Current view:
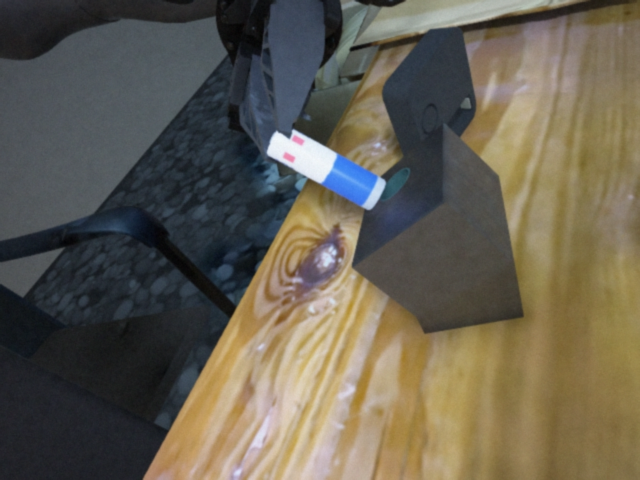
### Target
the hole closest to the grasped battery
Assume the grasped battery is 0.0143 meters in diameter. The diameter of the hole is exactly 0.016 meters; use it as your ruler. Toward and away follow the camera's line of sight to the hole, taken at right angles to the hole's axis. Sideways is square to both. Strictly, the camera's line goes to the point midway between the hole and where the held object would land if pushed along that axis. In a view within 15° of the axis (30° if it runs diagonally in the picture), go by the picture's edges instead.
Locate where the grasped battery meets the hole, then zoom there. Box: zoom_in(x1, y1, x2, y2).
zoom_in(280, 100, 450, 270)
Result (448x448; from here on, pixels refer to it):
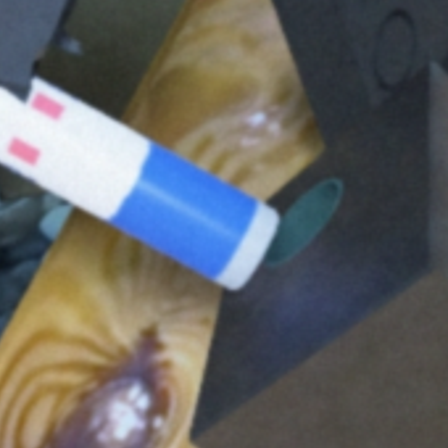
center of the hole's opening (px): [301, 222]
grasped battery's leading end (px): [258, 253]
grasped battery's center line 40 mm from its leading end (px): [36, 130]
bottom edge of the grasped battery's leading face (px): [235, 292]
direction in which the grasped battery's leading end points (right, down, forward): [0.88, 0.47, 0.09]
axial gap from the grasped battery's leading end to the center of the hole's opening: 2.2 mm
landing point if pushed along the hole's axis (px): [268, 261]
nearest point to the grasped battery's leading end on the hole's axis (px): [291, 214]

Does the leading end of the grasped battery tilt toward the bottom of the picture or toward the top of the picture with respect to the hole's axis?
up

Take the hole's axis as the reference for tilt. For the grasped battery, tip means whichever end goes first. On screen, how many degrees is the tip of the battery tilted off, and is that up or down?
11.3°, up

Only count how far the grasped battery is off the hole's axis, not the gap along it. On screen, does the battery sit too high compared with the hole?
No

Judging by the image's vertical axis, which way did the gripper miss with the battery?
Down

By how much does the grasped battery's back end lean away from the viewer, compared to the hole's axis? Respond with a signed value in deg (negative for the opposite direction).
8.9

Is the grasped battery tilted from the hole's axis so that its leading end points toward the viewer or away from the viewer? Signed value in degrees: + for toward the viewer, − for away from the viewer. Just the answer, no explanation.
8.9
